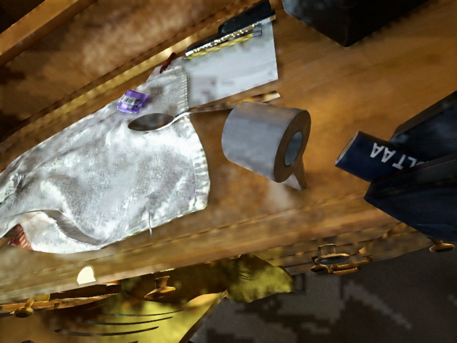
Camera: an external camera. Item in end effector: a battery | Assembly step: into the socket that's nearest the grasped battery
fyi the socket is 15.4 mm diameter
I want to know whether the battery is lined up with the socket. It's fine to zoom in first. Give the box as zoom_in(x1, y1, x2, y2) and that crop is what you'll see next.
zoom_in(230, 40, 440, 250)
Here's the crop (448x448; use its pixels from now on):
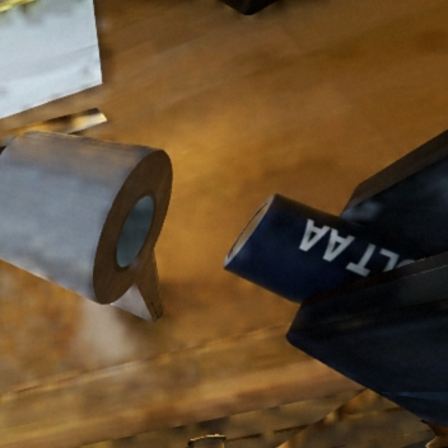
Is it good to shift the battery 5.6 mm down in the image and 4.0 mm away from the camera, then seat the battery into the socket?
No. Tilt the battery's tail end 10° up in the image and 13° towards the camera, pivoting on its leading end. Then make that move, and slide it straight in.
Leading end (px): [245, 231]
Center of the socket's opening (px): [135, 232]
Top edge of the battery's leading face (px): [272, 191]
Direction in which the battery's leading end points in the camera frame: [-0.79, -0.50, 0.35]
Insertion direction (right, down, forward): [-0.72, -0.37, 0.59]
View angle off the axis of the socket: 71°
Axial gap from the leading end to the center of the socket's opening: 18.6 mm
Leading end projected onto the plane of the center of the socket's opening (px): [138, 204]
